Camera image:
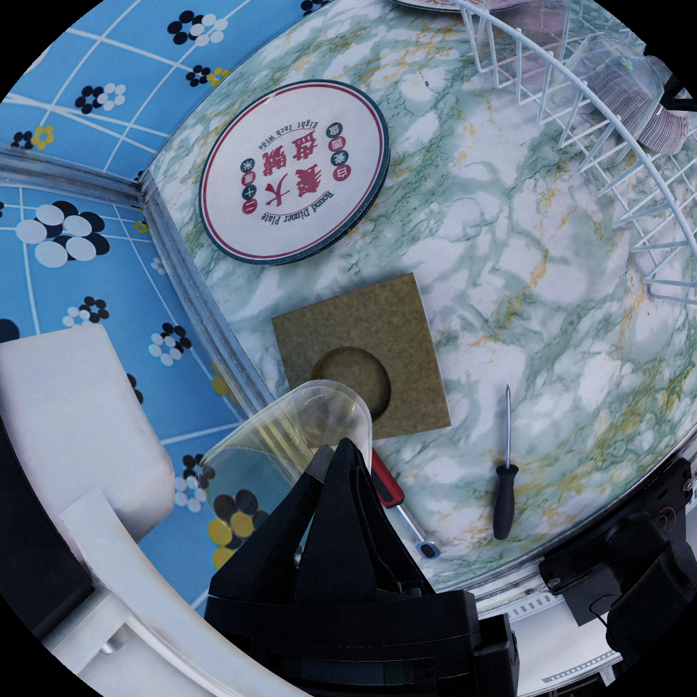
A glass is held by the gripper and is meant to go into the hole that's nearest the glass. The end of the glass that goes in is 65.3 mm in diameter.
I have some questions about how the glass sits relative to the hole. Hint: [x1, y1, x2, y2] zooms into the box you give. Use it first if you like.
[190, 290, 410, 510]
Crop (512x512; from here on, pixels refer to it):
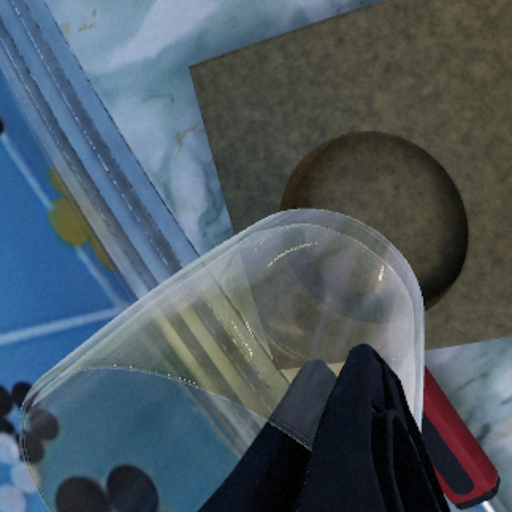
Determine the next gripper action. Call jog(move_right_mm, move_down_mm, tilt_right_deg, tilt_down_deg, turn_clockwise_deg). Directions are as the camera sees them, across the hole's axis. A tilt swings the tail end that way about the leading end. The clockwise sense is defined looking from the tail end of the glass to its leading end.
jog(4.7, -14.1, -4, -11, 0)
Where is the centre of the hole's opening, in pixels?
[369, 230]
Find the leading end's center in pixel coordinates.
[323, 299]
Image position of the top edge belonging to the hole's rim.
[369, 131]
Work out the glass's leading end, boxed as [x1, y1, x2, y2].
[230, 206, 423, 378]
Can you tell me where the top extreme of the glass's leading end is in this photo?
[315, 206]
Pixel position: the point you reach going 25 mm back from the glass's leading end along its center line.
[297, 346]
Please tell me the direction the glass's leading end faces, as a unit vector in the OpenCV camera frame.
[0.22, -0.30, 0.93]
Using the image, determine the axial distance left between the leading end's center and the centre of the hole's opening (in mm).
31.2 mm
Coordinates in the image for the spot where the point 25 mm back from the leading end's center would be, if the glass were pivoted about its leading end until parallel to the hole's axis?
[288, 328]
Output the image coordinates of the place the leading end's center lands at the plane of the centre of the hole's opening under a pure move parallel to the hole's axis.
[356, 269]
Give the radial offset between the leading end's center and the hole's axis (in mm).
14.9 mm
